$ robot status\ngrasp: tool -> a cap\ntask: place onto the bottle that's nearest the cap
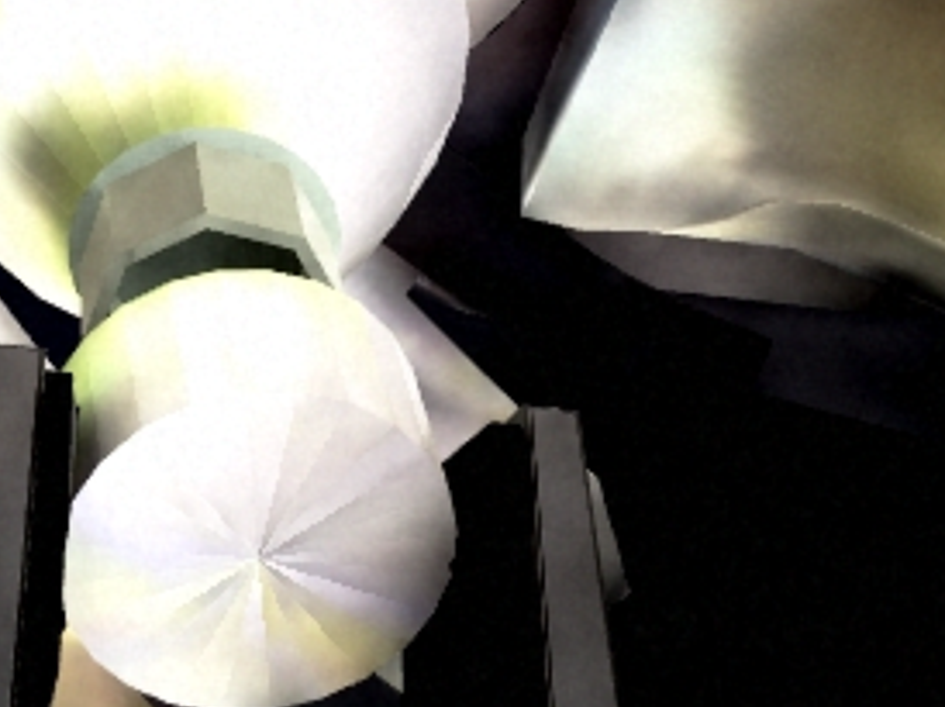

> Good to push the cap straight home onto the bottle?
Not yet. Tilt the cap's rear end 3° left, pivoting on its leading end. Shift the cap 4 mm to the far side. Then push it straight on.

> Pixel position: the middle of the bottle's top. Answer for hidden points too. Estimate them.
[215, 329]

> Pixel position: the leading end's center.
[228, 413]

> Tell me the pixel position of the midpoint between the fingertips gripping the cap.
[250, 444]

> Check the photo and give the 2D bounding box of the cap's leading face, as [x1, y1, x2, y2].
[49, 259, 406, 555]

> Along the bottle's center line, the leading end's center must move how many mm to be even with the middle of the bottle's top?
18 mm

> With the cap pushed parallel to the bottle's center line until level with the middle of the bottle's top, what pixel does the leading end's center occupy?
[212, 286]
